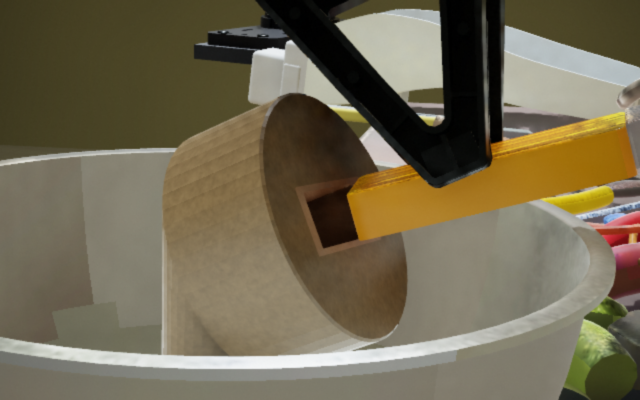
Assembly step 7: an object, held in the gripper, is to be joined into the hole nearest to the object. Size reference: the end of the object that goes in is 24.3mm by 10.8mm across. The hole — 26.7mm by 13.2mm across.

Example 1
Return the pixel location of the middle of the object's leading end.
(356, 207)

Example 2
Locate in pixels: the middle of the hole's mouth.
(339, 214)

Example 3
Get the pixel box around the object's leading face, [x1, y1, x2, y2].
[340, 176, 371, 241]

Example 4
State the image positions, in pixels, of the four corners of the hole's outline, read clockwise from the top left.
(303, 192), (355, 182), (374, 234), (323, 248)

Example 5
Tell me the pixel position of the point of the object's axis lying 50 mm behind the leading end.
(571, 157)

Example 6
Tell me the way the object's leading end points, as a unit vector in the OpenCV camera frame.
[-0.94, 0.22, 0.26]

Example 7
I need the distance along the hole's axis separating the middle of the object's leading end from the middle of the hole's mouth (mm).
3.0 mm

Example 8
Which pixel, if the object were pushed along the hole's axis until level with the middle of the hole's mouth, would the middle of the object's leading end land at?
(346, 212)

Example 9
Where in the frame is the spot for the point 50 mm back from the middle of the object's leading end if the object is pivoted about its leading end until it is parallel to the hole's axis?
(553, 130)

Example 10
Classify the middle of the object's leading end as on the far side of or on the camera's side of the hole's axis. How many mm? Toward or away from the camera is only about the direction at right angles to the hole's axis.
Far side, 3.4 mm

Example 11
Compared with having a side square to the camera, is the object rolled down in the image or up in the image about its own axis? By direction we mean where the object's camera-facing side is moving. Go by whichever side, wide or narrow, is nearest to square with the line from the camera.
Down

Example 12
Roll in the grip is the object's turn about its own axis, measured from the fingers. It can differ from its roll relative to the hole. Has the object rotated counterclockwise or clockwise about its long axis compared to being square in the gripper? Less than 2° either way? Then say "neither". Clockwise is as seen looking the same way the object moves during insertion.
Counterclockwise

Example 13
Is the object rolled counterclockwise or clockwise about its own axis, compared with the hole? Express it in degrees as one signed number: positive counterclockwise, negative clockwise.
11

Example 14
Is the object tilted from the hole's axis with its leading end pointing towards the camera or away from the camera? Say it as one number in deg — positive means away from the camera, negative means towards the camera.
-12
